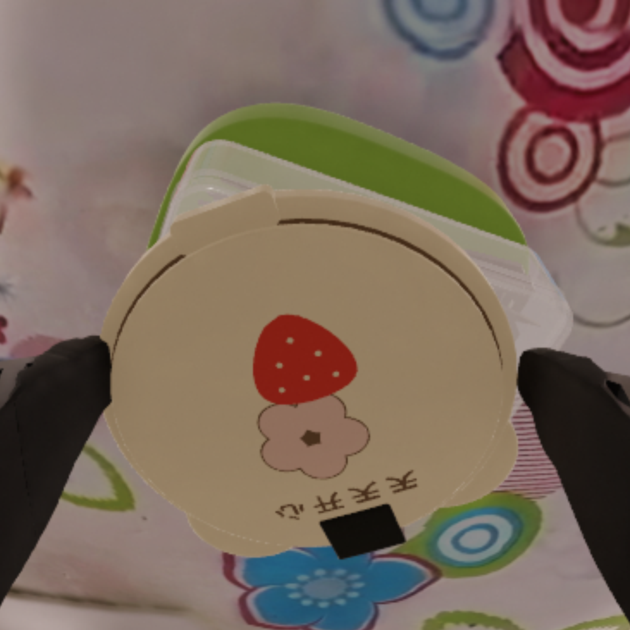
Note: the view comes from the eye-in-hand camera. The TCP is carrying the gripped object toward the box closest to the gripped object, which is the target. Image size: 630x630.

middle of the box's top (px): (347,359)
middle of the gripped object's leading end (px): (313,400)
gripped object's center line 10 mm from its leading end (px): (313,431)
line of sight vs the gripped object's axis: 36°
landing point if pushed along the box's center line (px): (312,360)
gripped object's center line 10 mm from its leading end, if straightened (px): (314,436)
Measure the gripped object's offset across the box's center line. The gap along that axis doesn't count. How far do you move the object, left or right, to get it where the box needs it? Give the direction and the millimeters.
7.2 mm right
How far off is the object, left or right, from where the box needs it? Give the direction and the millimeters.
7.2 mm left
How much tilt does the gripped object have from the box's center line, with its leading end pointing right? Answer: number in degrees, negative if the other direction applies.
0
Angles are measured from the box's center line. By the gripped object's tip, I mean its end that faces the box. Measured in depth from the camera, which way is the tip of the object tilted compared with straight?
Away from the camera
